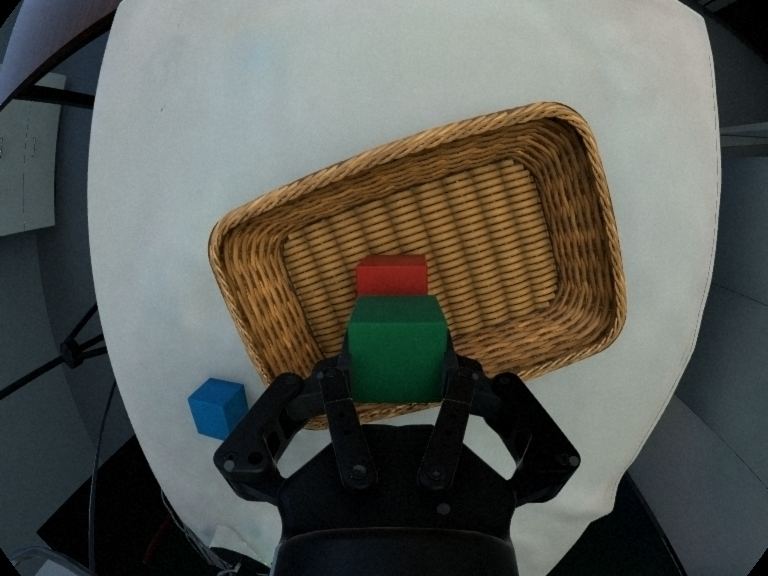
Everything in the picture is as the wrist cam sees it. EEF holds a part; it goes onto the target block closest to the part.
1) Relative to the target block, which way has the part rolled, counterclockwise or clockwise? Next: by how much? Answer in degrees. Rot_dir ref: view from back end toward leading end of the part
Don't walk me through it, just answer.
clockwise, 1°
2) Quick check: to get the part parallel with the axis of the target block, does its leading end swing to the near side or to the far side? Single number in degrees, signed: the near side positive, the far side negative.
1
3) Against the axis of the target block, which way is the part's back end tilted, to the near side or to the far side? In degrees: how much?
near side, 1°
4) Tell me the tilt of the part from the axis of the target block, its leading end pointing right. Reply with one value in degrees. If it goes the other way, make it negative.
-3
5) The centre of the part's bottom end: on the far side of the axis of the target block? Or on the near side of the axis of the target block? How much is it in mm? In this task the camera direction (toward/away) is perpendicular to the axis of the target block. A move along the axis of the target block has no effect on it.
far side, 14.3 mm
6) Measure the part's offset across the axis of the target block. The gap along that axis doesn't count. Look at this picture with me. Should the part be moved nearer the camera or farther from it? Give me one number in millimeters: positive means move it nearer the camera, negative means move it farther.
+14.3 mm
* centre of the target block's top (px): (392, 300)
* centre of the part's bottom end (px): (397, 330)
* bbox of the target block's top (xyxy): [354, 264, 427, 333]
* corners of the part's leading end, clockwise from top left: (358, 294), (436, 294), (433, 362), (361, 362)
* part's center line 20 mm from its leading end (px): (397, 342)
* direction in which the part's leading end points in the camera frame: [0.04, -0.26, 0.97]
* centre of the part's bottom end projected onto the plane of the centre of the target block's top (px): (398, 321)
